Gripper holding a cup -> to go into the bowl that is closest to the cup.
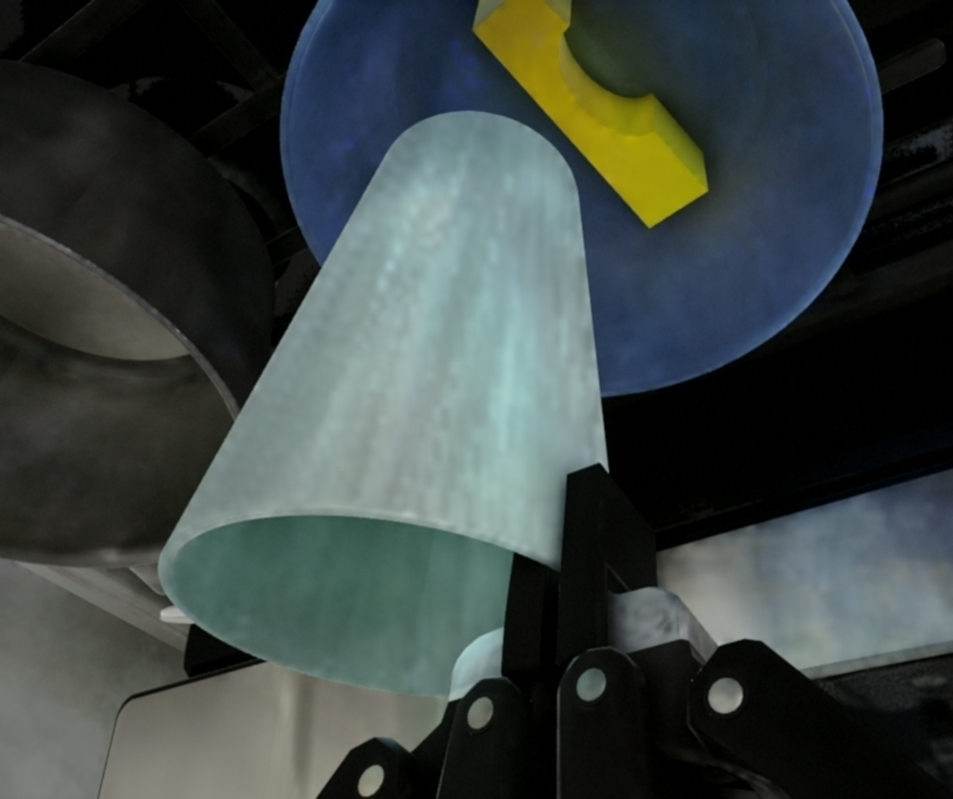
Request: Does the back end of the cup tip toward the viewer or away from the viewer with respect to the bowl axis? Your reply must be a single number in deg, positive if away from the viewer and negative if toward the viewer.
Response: 6

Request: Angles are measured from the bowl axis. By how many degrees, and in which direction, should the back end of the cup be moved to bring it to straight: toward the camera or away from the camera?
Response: 6°, toward the camera

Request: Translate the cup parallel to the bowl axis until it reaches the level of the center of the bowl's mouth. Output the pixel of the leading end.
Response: (481, 184)

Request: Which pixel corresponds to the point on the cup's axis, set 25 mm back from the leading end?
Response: (468, 253)

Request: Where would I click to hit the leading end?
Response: (480, 191)

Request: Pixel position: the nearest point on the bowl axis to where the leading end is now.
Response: (574, 206)

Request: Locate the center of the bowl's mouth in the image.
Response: (575, 198)

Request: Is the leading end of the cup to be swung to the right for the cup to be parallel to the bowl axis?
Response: no

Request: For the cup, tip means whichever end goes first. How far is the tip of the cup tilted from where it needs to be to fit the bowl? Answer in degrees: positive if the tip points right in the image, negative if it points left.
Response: +2°

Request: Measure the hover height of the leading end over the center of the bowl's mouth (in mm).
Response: 3.8 mm

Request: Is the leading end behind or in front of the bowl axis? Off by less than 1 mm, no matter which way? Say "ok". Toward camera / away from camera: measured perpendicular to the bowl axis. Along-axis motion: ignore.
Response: in front

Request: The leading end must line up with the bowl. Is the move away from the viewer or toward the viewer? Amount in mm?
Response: away, 1.8 mm

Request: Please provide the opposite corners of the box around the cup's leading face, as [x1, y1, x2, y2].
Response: [385, 107, 576, 261]
